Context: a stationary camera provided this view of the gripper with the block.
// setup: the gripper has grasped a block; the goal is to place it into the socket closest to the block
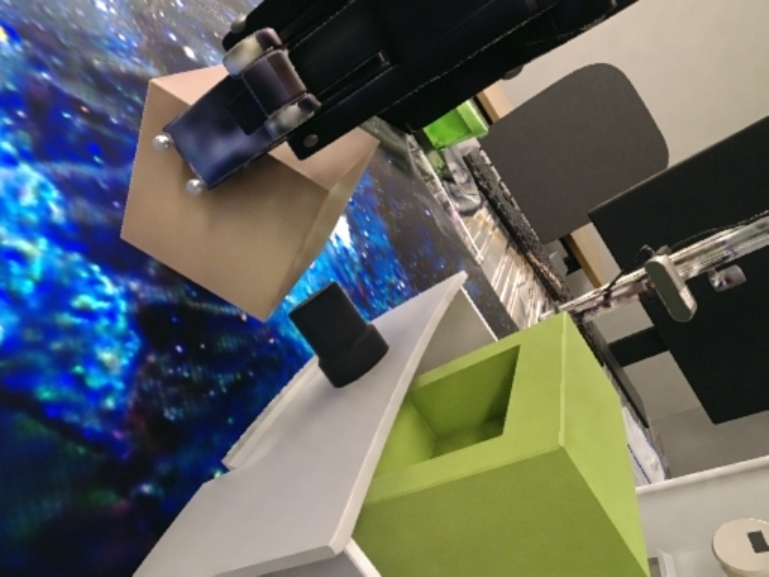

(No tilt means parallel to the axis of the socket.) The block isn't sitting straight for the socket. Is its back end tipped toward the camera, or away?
Away

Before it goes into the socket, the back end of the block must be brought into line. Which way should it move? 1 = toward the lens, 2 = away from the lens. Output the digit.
1

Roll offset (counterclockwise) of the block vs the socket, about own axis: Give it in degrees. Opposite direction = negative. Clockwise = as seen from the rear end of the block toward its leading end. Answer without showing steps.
-3

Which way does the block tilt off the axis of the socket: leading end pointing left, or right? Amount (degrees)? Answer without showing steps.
Right, 25°

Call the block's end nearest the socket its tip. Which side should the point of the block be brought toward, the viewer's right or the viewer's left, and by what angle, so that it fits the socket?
The viewer's left, 25°

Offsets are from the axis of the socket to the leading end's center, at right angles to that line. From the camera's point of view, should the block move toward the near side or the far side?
Toward the near side.

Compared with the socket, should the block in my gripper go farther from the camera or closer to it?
It should go closer to the camera.

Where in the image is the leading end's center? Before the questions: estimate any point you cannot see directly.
x=325, y=228

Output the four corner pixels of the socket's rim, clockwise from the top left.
x=404, y=393, x=520, y=343, x=502, y=435, x=352, y=485

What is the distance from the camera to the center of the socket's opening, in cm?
18.8 cm

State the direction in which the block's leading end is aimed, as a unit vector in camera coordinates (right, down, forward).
[0.85, 0.52, 0.06]

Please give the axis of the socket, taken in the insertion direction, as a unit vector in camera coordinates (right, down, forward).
[0.55, 0.83, 0.11]

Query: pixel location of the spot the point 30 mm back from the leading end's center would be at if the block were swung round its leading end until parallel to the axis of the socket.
x=278, y=160

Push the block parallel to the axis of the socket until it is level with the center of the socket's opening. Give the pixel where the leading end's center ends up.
x=444, y=405
